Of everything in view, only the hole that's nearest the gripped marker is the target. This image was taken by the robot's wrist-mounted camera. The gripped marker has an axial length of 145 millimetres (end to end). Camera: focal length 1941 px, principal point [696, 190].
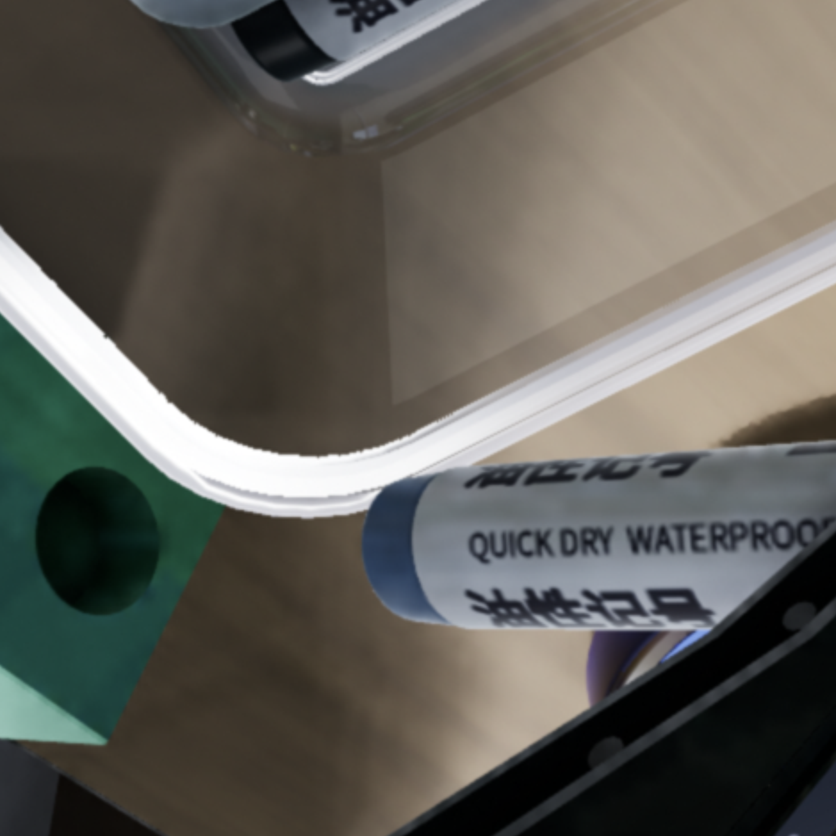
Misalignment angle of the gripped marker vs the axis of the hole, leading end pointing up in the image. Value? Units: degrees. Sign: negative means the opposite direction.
-1

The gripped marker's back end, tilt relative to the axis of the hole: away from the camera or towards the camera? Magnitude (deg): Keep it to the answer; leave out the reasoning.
0°

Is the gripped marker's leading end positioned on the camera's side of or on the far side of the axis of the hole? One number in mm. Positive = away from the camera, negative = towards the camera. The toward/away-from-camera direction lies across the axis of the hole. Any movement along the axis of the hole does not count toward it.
3.7

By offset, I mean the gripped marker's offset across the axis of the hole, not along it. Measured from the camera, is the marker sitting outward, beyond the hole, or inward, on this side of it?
Outward

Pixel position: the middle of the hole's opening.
[99, 540]

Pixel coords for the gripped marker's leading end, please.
[408, 549]

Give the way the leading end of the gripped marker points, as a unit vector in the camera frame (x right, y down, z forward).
[-0.82, 0.13, 0.55]

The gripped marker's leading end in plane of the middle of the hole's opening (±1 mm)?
No

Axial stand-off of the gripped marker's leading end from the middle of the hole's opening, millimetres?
44.3 mm

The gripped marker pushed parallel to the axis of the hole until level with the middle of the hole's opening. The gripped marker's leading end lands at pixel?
[125, 555]
